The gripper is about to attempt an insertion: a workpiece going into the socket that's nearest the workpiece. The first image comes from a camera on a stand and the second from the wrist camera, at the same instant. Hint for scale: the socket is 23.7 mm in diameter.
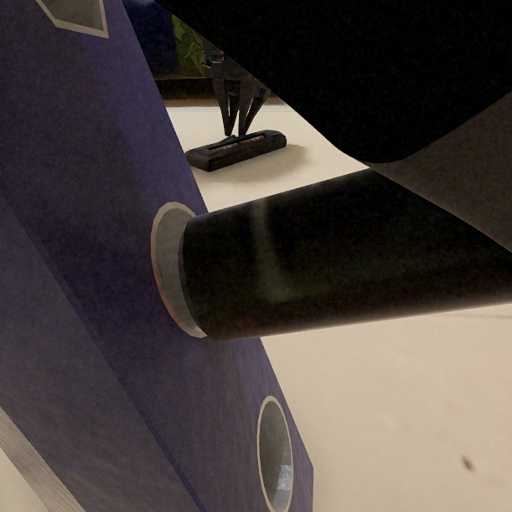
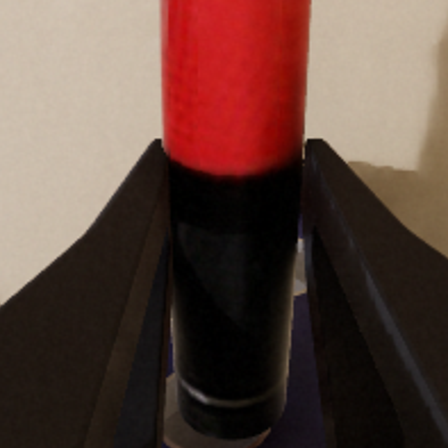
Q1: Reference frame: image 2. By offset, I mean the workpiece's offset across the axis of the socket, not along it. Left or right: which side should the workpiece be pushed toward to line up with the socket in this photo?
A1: left

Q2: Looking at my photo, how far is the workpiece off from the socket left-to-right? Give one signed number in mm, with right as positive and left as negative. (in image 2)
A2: +3.9 mm

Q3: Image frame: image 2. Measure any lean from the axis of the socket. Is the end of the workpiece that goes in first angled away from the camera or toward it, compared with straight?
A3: toward

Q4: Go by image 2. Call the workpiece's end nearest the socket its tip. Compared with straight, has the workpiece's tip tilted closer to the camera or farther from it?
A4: Closer to the camera.

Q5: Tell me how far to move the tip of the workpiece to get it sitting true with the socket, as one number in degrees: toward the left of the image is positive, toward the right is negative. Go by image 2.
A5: 4°

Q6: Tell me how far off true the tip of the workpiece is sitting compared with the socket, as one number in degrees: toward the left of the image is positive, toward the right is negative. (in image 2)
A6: -4°

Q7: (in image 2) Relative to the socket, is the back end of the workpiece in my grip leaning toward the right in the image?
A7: No
